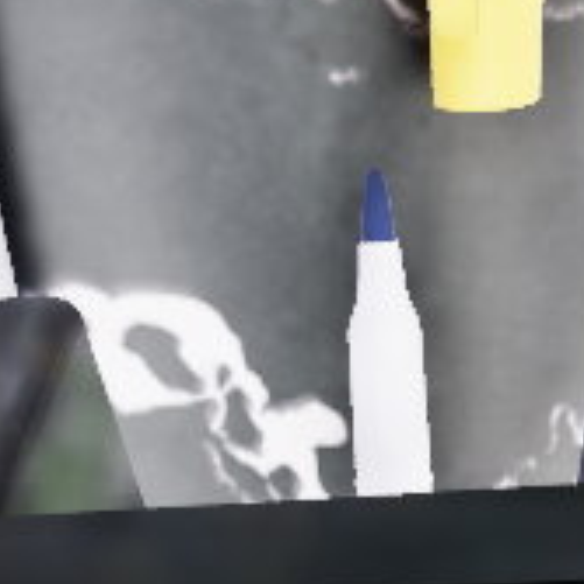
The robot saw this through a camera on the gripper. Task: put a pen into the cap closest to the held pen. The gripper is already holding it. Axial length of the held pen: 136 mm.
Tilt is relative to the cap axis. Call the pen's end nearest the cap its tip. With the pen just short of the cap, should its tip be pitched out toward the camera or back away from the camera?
Out toward the camera

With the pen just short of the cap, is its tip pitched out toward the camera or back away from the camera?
Back away from the camera

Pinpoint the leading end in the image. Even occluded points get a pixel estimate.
(374, 168)

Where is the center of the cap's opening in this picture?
(486, 101)

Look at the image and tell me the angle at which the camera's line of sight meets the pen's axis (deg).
89

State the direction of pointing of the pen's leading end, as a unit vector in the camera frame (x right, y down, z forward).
[-0.07, -0.95, -0.31]

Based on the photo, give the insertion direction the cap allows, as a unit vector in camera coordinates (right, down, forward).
[-0.07, -0.85, -0.52]

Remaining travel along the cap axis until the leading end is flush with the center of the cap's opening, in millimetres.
6 mm

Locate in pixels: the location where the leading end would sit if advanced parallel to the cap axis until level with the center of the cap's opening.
(371, 110)

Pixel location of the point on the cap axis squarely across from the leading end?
(486, 159)

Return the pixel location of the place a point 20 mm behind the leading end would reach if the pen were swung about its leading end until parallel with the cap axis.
(384, 348)
